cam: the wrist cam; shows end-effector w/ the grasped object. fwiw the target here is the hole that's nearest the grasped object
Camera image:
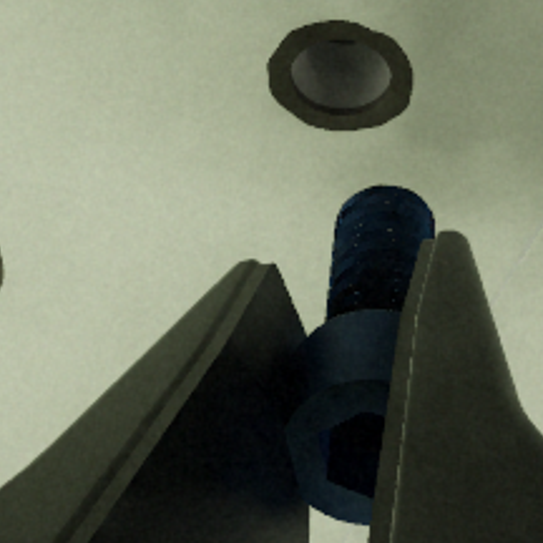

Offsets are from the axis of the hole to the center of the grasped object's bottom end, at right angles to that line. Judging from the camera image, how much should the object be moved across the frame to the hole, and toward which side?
4.6 mm toward the left

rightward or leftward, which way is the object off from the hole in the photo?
rightward

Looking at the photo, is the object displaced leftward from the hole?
No

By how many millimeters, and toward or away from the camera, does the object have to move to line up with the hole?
5.0 mm toward the camera.

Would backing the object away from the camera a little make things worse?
Yes

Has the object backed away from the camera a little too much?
Yes

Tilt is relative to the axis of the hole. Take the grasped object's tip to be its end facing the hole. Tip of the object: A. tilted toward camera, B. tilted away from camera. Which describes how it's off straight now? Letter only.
B

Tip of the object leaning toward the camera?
No

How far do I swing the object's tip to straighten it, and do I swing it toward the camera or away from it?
12.1°, toward the camera
